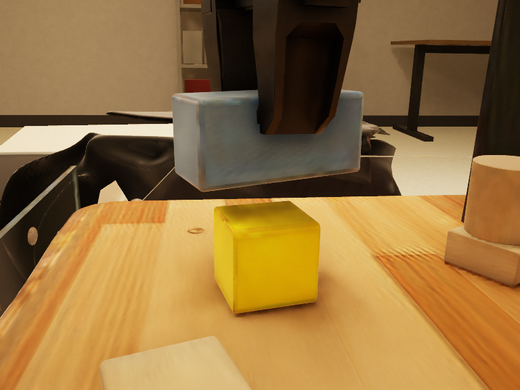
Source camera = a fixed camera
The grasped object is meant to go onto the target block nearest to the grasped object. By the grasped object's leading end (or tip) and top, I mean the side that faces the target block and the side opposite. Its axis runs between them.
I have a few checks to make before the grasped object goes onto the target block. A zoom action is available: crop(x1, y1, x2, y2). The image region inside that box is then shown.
crop(160, 20, 430, 290)
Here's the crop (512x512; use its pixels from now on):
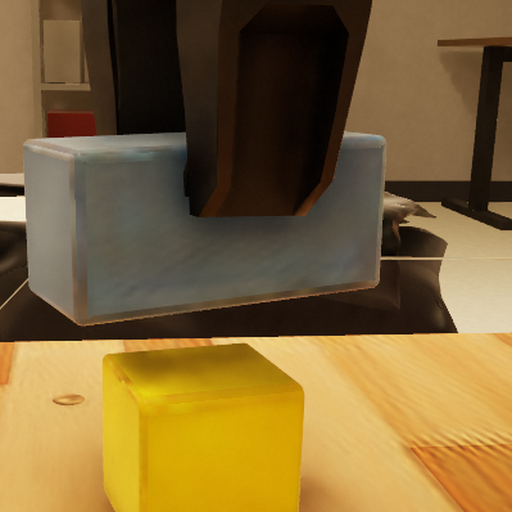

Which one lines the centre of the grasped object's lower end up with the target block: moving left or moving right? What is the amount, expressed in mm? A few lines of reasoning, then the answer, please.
Leading end at (204, 290), target block at (198, 367)
Gap along the axis ≈ 12.6 mm
Pushed straight on, it lands at (203, 353)
Its miss has a component of 4.3 px right
Scale that way ≈ 5.31 px/mm
Offset = 4.3 / 5.31 = 0.8 mm
So: 0.8 mm left

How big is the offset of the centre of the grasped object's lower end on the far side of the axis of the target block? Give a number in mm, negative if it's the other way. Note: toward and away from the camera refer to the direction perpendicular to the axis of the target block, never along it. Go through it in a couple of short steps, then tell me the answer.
Leading end at (204, 290), target block at (198, 367)
Gap along the axis ≈ 12.6 mm
Pushed straight on, it lands at (203, 353)
Its miss has a component of 14.0 px to the far side
Scale that way ≈ 1.64 px/mm
Offset = 14.0 / 1.64 = 8.5 mm
So: 8.5

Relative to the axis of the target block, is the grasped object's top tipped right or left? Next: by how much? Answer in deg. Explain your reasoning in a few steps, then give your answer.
Leading end at (204, 290)
10 mm back along its center line: (204, 237)
If it were straight, that would be at (205, 237)
The difference has a component of 1.3 px left
At about 5.37 px/mm, that's 1.3 / 5.37 = 0.2 mm
Its top leans asin(0.2 / 10) = 1° that way, so its leading end points right
So: 1° left

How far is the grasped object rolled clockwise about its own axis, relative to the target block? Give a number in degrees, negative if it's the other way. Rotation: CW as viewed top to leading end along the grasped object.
-8

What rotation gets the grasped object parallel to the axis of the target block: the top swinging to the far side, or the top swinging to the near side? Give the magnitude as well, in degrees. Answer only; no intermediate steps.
0°

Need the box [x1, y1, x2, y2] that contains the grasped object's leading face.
[26, 260, 382, 329]

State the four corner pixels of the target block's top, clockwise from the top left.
(99, 351), (248, 339), (308, 386), (138, 402)

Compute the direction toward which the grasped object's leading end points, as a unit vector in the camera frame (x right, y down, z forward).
[0.01, 0.96, 0.28]

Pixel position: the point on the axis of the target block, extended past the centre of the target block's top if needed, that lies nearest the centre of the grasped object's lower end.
(200, 301)
